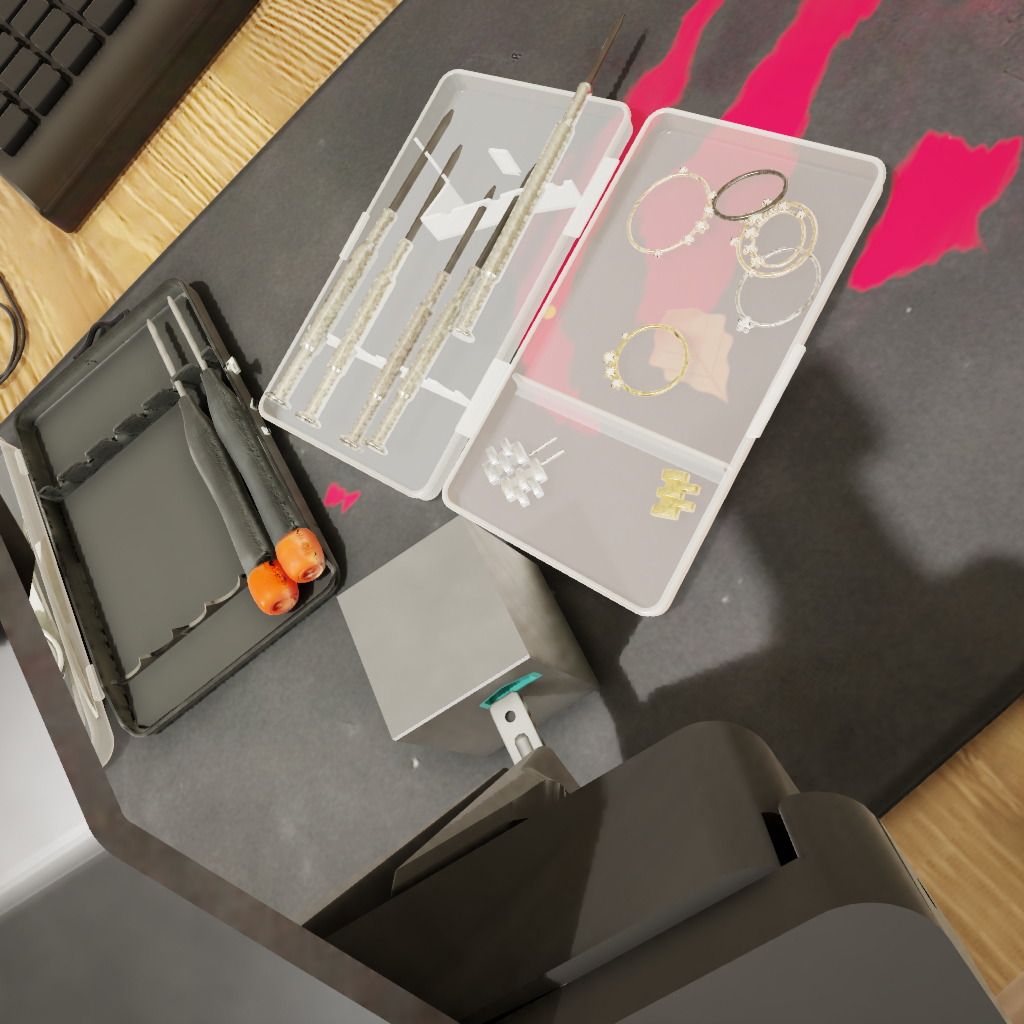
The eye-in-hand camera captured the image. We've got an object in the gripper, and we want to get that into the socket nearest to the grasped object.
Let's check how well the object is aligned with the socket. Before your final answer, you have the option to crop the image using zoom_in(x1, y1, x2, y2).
zoom_in(420, 650, 550, 780)
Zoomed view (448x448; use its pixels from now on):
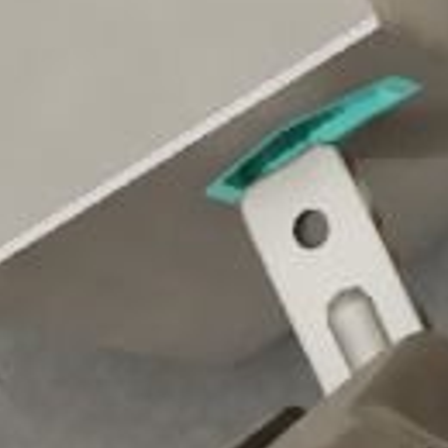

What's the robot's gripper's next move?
Move the object 2 mm to the right and 2 mm away from the viewer. Then guide it straight in.

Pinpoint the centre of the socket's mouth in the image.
[304, 137]

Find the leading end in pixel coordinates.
[284, 163]

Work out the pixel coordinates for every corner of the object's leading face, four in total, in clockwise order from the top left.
[230, 193], [330, 130], [338, 133], [239, 196]

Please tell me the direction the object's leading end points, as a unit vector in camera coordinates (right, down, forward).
[-0.42, -0.78, 0.46]

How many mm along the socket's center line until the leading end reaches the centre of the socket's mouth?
1 mm

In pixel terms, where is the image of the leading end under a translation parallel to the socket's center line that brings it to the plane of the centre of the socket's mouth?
[274, 141]

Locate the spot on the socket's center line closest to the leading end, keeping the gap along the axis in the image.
[314, 159]
